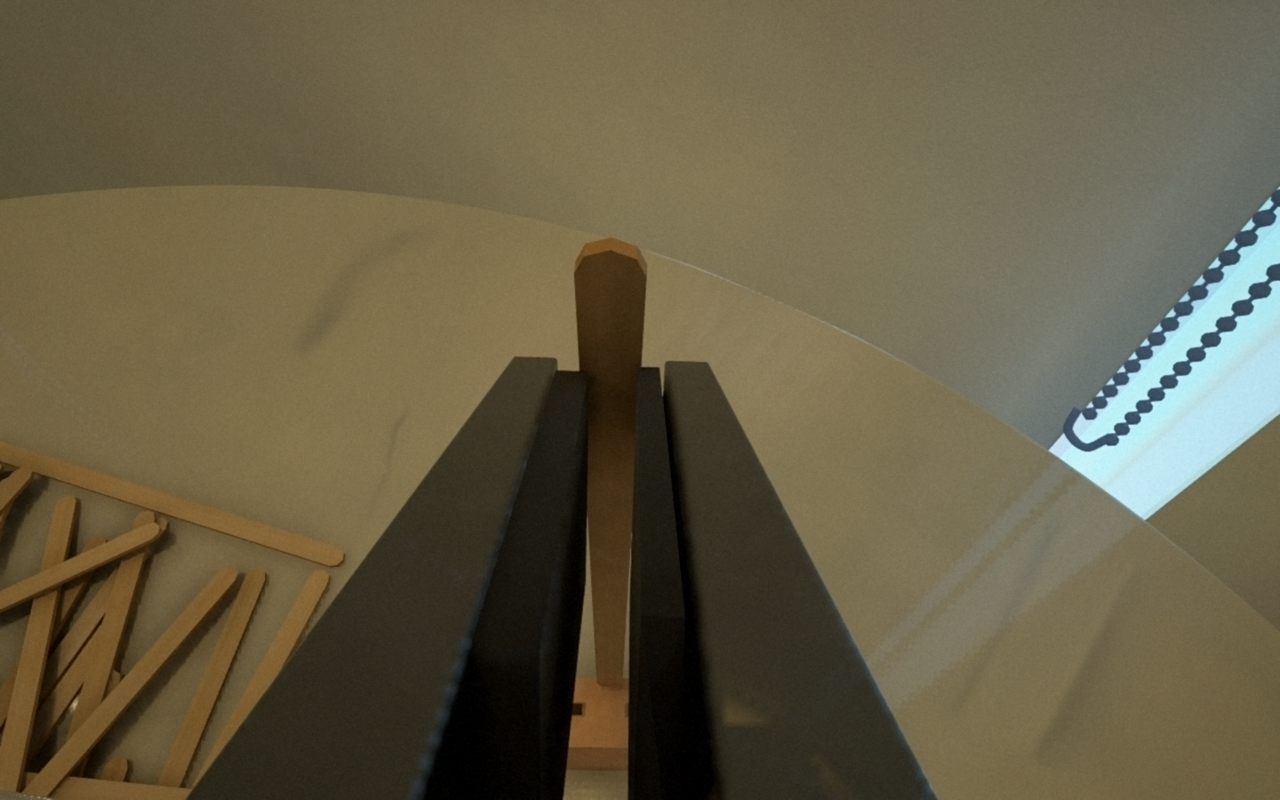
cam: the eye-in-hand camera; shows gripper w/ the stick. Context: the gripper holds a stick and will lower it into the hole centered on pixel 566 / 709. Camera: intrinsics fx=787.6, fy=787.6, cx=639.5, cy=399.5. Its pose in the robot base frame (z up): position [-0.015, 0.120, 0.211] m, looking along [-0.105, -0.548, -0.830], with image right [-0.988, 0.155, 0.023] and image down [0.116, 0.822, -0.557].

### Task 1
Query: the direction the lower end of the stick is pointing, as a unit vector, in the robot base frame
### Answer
[0.01, -0.02, -1.00]
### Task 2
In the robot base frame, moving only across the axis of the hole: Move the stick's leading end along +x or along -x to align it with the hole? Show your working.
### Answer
Move right ≈ -9.4 mm, along [-0.99, 0.15, 0.00]
Move down in the image ≈ 4.8 mm, along [0.15, 0.99, 0.00]
x: -9.4 × -0.99 + 4.8 × 0.15 = 10.0 mm
So: +x
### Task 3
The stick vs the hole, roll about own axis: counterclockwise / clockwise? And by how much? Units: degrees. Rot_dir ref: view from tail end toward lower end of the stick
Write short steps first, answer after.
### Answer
Across its lower end, its midline runs from (599, 683) to (619, 684)
Matched to the hole, that would run from (599, 684) to (619, 684)
So it's rolled about 2° clockwise
So: 2° clockwise
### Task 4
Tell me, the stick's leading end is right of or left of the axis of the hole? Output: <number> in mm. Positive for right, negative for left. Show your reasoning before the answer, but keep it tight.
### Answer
Lower end at (609, 684), hole at (566, 709)
Gap along the axis ≈ 2.6 mm
Pushed straight in, it lands at (609, 687)
Its miss has a component of 42.2 px right
Scale that way ≈ 4.5 px/mm
Offset = 42.2 / 4.5 = 9.4 mm
So: 9.4
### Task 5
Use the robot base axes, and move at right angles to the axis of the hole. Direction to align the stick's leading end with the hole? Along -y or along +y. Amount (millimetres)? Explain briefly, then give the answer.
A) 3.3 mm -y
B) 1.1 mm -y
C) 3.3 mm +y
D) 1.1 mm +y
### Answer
Move right ≈ -9.4 mm, along [-0.99, 0.15, 0.00]
Move down in the image ≈ 4.8 mm, along [0.15, 0.99, 0.00]
y: -9.4 × 0.15 + 4.8 × 0.99 = 3.3 mm
So: C
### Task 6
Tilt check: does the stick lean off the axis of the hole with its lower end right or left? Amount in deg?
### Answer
1° left
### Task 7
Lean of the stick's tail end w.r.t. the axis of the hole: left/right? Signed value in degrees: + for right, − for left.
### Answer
1
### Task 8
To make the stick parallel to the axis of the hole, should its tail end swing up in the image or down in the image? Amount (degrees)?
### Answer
1° up
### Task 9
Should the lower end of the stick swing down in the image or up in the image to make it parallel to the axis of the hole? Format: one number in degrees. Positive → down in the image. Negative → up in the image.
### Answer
1
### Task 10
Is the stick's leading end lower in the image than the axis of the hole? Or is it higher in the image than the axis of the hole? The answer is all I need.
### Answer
Higher
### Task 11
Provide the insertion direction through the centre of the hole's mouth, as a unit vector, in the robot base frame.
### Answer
[0.00, 0.00, -1.00]
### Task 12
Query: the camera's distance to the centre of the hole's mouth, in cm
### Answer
18.7 cm
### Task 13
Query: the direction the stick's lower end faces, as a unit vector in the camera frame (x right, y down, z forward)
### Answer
[-0.03, 0.54, 0.84]
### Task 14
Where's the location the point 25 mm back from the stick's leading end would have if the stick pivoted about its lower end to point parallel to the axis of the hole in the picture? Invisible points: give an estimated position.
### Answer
(608, 651)
